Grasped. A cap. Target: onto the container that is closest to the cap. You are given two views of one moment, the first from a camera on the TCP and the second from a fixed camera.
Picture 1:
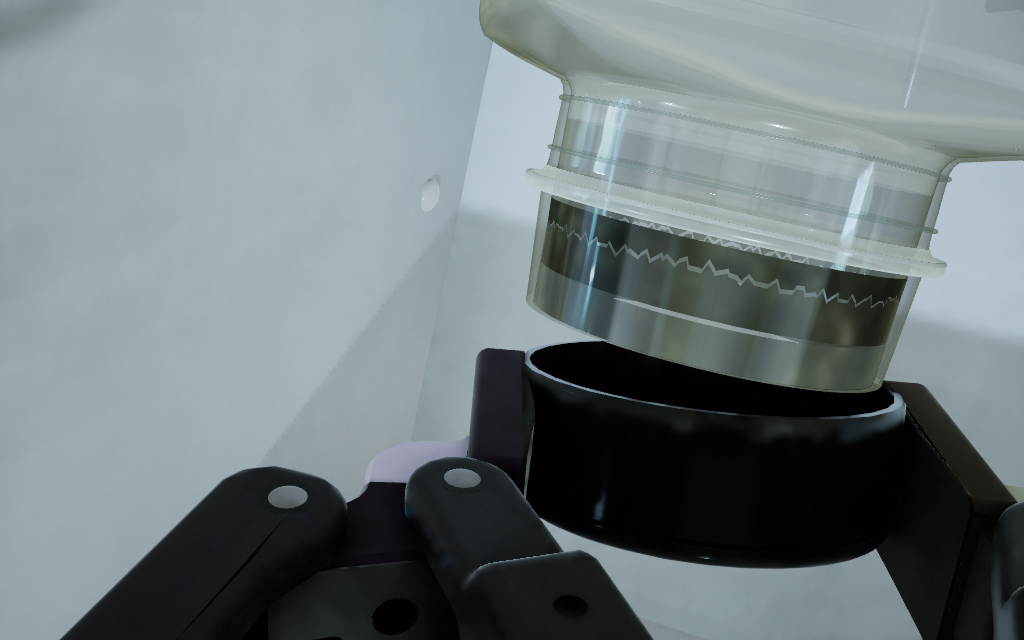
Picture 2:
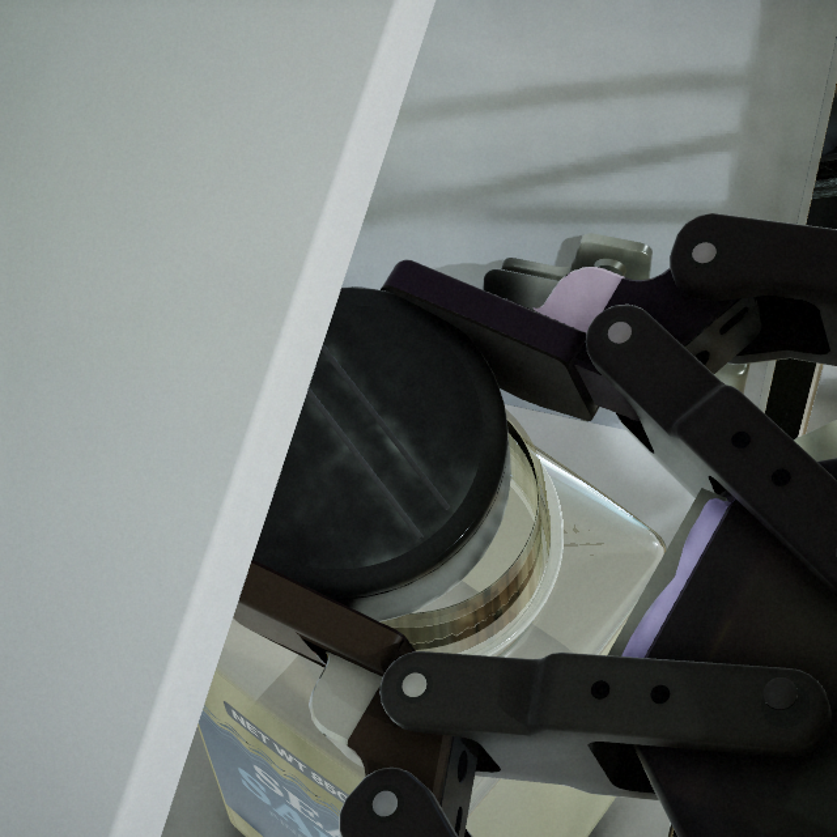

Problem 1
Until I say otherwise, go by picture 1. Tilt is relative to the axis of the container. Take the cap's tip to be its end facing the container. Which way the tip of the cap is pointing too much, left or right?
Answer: It points too much to the left.

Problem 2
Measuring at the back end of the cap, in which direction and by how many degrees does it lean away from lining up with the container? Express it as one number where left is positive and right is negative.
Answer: -7°

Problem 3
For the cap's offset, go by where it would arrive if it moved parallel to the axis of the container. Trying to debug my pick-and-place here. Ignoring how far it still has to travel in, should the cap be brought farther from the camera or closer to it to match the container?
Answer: Closer

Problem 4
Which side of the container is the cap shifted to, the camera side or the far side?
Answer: The far side, 9 mm.

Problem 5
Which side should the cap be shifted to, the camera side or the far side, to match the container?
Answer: The camera side, 9 mm.

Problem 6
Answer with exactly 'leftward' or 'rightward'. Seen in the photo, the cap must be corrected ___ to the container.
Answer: leftward
